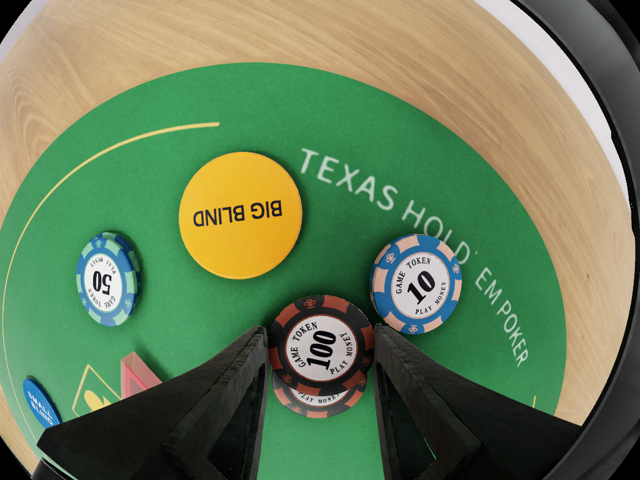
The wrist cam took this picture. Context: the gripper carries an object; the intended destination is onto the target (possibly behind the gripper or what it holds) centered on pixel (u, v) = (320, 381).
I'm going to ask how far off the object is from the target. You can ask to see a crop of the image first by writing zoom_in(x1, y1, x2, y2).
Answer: zoom_in(200, 200, 480, 480)
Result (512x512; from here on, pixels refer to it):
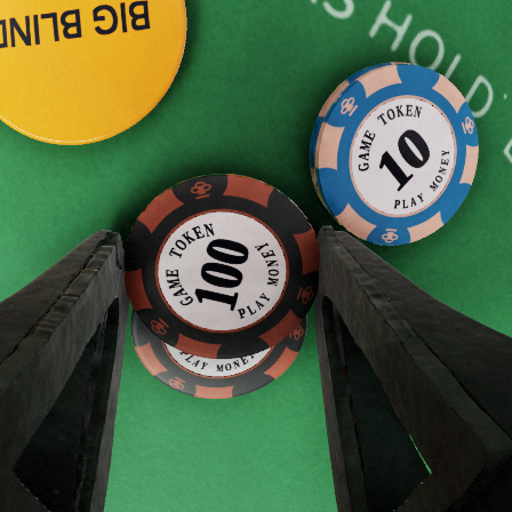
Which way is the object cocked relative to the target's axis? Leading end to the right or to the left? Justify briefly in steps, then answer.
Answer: Leading end at [222, 268]
10 mm back along its center line: [222, 284]
If it were straight, that would be at [226, 288]
The difference has a component of 3.4 px to the left
At about 5.48 px/mm, that's 3.4 / 5.48 = 0.6 mm
Its back end leans asin(0.6 / 10) = 3° that way, so its leading end points to the right
Answer: Right
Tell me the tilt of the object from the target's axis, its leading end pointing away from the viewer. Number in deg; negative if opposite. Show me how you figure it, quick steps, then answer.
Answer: If it were straight, the object would be seen about 23° from end-on
It's seen about 17° from end-on
Its back end leans 23 - 17 = 6° toward the viewer, so its leading end points away from the viewer
Answer: +6
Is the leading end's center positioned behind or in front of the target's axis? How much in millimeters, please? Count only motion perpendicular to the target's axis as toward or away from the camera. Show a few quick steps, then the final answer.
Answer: Leading end at [222, 268], target at [220, 332]
Gap along the axis ≈ 3.8 mm
Pushed straight on, it lands at [220, 262]
Its miss has a component of 69.6 px toward the viewer
Scale that way ≈ 4.02 px/mm
Offset = 69.6 / 4.02 = 17.3 mm
Answer: In front, 17.3 mm
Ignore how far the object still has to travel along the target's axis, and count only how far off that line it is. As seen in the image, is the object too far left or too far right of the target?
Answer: Too far right
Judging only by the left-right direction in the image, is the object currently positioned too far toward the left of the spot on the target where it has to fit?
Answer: No
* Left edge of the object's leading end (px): [126, 280]
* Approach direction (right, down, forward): [-0.07, 0.02, 1.00]
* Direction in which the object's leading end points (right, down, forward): [0.00, 0.11, 0.99]
